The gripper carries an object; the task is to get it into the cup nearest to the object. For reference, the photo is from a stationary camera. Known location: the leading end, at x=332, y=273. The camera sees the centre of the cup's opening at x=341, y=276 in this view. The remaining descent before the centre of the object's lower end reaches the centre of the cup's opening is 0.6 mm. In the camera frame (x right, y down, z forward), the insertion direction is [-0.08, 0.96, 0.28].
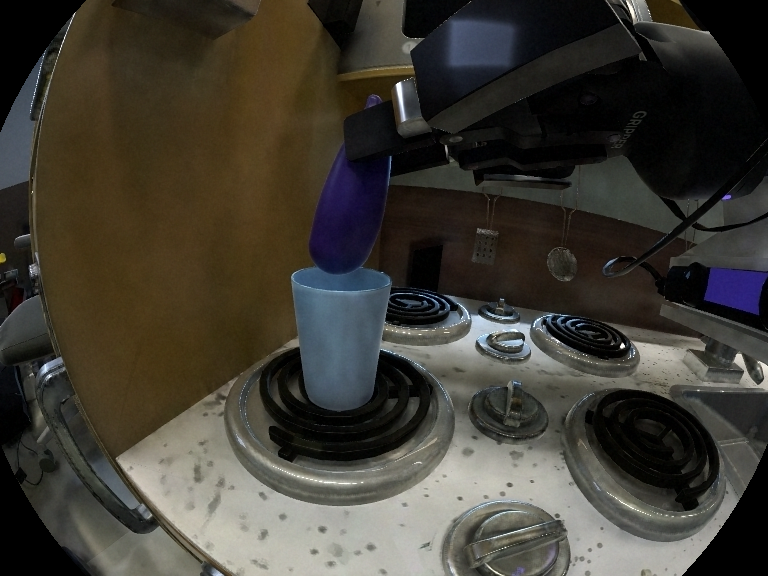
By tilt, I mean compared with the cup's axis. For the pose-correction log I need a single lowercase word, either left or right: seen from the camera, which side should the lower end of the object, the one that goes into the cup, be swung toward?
right
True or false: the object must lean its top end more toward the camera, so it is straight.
False
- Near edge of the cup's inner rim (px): x=342, y=291
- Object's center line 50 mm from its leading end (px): x=358, y=171
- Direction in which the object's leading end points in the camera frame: [-0.28, 0.91, 0.31]
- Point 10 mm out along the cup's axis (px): x=342, y=255
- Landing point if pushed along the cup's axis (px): x=332, y=274
